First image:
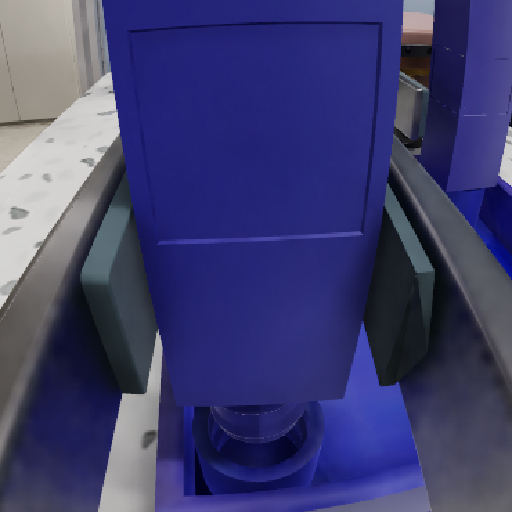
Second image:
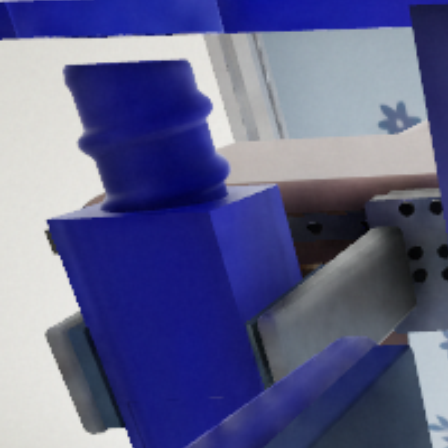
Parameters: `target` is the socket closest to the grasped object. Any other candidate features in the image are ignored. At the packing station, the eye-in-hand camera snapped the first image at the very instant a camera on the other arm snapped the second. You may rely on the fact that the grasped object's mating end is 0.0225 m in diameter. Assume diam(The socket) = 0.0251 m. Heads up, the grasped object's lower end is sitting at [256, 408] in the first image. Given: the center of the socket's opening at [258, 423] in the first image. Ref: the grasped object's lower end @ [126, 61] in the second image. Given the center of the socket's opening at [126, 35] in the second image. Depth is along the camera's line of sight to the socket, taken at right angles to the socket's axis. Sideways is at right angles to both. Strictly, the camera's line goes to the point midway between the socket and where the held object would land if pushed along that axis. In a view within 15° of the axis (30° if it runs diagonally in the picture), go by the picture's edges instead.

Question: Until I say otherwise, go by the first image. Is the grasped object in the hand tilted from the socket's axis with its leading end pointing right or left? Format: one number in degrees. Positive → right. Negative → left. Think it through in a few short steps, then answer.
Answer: Leading end at [256, 408]
50 mm back along its center line: [255, 246]
If it were straight, that would be at [252, 246]
The difference has a component of 2.8 px right
At about 6.06 px/mm, that's 2.8 / 6.06 = 0.5 mm
Its rear end leans asin(0.5 / 50) = 1° that way, so its leading end points left
Answer: -1

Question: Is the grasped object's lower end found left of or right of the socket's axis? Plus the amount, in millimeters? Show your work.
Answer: Leading end at [256, 408], socket at [258, 423]
Gap along the axis ≈ 4.5 mm
Pushed straight in, it lands at [256, 417]
Its miss has a component of 1.4 px left
Scale that way ≈ 4.06 px/mm
Offset = 1.4 / 4.06 = 0.3 mm
Answer: Left, 0.3 mm

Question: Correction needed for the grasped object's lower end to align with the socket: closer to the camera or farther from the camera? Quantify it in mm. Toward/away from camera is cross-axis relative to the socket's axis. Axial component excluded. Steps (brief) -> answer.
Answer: The first image: leading end at [256, 408], socket at [258, 423]
The second image: leading end at [126, 61], socket at [126, 35]
Let g be the gap along the axis, d the offset away from the first image's camera, and s the offset to the right in the first image
s ≈ -0.3 mm
In the first image it looks 3.7 mm out along the axis: 0.5 g + 0.87 d = 3.7
In the second image it looks 4.4 mm out along the axis: 1.0 g - 0.01 d = 4.4
Solving: g = 4.4 mm, d = 1.7 mm
Answer: Closer, 1.7 mm
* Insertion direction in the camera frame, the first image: [0.06, 0.88, 0.47]
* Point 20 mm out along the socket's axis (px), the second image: [159, 147]
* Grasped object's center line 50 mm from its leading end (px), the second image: [207, 317]
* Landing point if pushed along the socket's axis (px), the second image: [119, 35]

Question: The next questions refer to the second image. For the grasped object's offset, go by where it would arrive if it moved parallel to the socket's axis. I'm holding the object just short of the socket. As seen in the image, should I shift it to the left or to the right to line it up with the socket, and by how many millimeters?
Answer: To the right, 1.1 mm

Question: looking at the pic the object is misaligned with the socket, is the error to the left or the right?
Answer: to the left
